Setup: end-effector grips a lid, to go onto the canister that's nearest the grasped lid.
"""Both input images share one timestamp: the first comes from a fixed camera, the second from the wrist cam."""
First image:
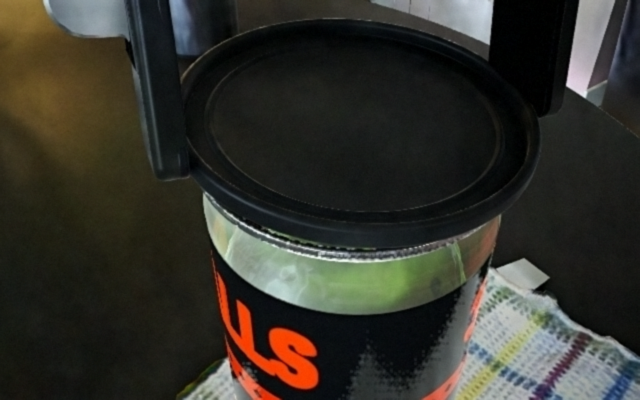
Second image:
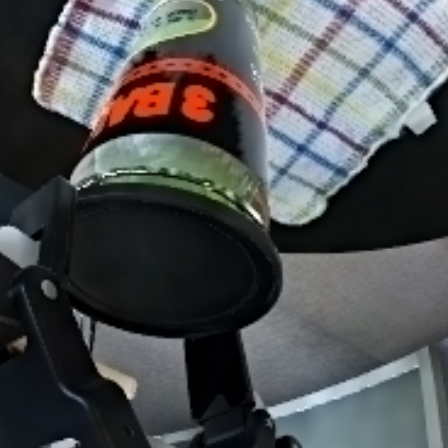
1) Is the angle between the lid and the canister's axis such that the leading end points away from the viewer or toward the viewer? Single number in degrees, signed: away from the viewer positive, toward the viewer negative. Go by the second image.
-3
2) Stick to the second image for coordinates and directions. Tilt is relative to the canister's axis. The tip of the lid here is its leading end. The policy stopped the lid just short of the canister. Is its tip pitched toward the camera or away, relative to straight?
Its tip is pitched toward the camera.
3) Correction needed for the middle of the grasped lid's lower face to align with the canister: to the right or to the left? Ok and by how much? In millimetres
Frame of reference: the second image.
0 mm
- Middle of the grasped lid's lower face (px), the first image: (354, 121)
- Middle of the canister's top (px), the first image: (354, 137)
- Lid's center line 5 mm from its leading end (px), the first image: (356, 102)
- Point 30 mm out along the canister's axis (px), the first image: (359, 16)
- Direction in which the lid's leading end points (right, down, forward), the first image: [-0.06, 0.74, 0.67]
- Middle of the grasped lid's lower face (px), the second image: (154, 269)
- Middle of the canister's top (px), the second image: (157, 258)
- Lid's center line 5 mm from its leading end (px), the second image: (151, 282)
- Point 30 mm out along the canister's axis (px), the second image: (140, 337)
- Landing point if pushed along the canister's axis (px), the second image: (156, 258)
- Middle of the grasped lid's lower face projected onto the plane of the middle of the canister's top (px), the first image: (353, 138)
